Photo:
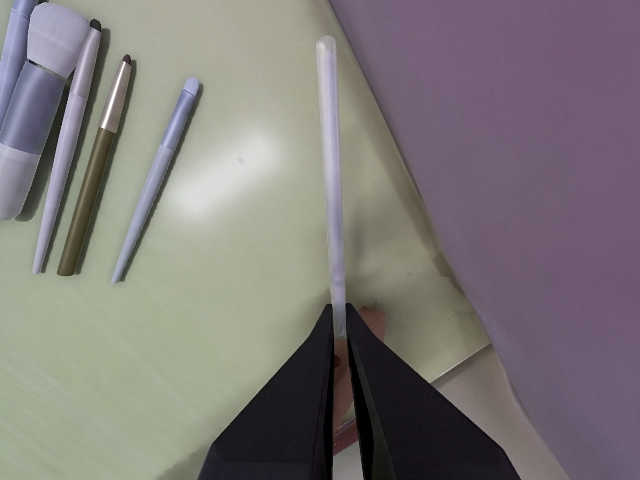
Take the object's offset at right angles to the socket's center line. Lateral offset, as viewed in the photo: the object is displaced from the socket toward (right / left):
Right

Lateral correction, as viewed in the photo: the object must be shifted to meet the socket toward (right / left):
Left

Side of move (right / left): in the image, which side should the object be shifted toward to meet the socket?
Left

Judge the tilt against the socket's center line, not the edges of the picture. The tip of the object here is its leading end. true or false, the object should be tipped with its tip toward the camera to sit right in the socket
true

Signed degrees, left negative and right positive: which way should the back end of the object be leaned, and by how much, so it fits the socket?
+3°
